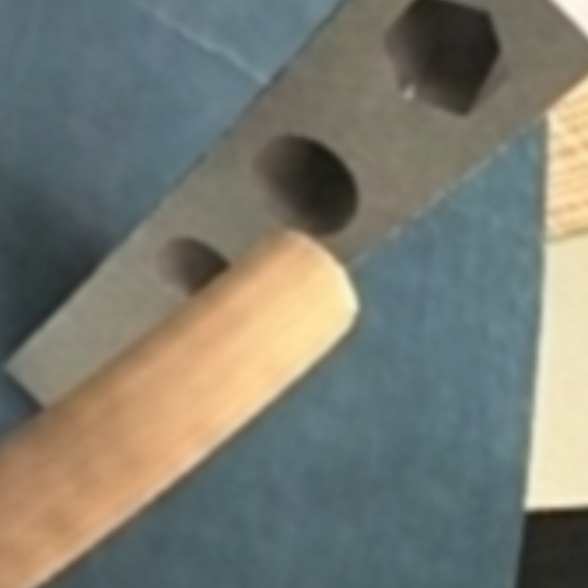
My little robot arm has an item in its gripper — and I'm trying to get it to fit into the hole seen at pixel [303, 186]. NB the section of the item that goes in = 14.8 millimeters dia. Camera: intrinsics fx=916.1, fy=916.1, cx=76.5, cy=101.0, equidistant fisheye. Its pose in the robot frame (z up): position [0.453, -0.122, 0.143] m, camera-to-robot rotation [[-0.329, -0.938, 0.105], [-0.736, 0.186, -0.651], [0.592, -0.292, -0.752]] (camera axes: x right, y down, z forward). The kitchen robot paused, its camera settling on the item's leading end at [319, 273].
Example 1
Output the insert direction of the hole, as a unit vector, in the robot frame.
[0.31, -0.95, 0.00]
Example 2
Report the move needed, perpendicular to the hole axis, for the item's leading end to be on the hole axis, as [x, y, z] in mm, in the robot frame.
[2.3, 0.8, -12.7]
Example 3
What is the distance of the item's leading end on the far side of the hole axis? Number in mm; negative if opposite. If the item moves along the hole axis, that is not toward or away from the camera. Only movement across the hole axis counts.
-9.9
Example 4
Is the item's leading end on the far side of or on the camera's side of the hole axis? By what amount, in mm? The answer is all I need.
camera's side, 9.9 mm
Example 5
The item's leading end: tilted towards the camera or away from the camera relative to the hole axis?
towards
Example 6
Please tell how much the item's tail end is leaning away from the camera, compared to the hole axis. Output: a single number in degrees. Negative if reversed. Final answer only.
18
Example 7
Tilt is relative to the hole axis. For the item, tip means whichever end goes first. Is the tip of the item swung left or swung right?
It's swung right.
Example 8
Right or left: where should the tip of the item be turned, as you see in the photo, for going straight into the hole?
left
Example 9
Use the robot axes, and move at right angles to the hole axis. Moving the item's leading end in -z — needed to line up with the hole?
yes
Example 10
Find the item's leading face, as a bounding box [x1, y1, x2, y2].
[277, 225, 362, 319]
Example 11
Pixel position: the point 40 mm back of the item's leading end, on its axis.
[50, 490]
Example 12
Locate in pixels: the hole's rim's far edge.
[279, 221]
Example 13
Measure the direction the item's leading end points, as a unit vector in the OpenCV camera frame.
[0.78, -0.52, 0.34]
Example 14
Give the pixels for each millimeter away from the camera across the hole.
5.1
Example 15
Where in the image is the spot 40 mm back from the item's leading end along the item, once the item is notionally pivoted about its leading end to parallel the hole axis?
[128, 525]
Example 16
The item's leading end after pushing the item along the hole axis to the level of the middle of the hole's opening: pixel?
[383, 179]
